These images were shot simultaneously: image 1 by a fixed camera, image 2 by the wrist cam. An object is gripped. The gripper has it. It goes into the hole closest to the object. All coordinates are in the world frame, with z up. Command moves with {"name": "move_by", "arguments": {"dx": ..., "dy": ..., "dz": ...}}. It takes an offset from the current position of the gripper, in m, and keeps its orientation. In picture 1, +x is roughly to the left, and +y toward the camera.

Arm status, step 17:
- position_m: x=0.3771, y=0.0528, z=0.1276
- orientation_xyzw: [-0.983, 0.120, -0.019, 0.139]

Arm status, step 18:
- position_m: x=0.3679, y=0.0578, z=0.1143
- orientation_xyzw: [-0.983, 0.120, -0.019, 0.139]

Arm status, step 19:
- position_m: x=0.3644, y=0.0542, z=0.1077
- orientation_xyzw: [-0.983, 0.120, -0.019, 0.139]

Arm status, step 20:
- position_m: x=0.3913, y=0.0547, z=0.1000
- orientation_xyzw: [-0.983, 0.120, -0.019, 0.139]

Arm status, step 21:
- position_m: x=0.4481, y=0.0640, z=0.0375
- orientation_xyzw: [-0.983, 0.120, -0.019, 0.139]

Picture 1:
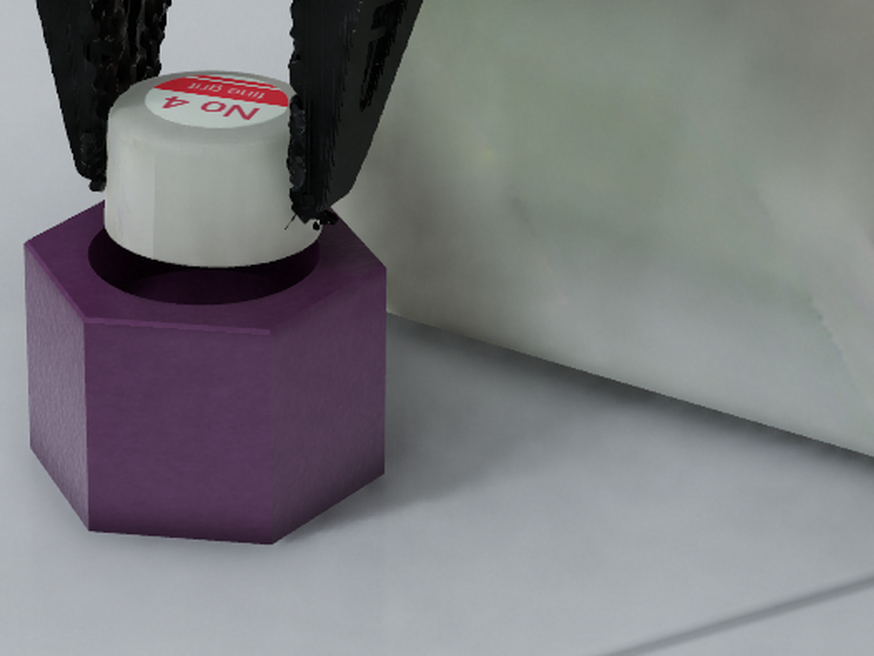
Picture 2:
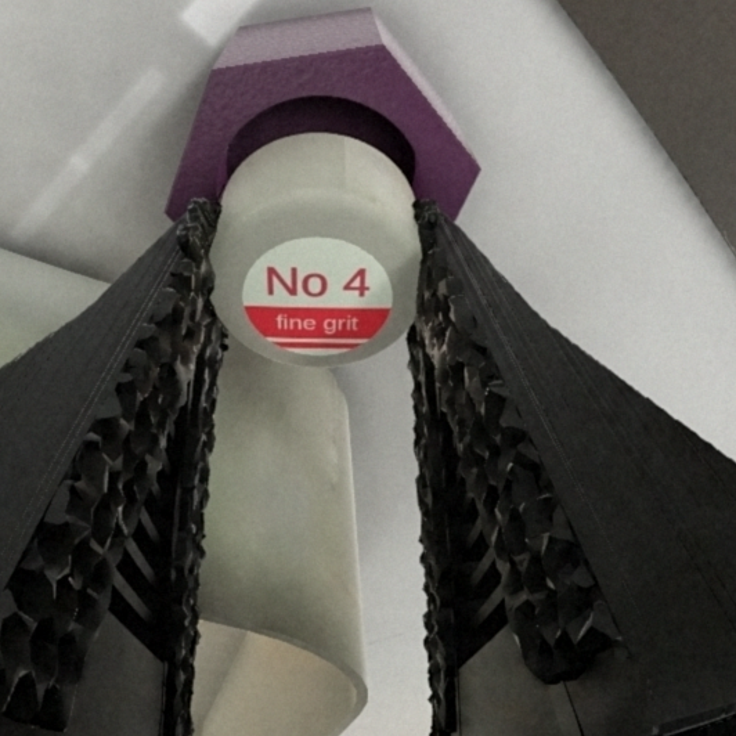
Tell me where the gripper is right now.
x=0.4481, y=0.0640, z=0.0375
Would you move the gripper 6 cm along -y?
{"name": "move_by", "arguments": {"dx": 0.0000, "dy": -0.0600, "dz": 0.0000}}
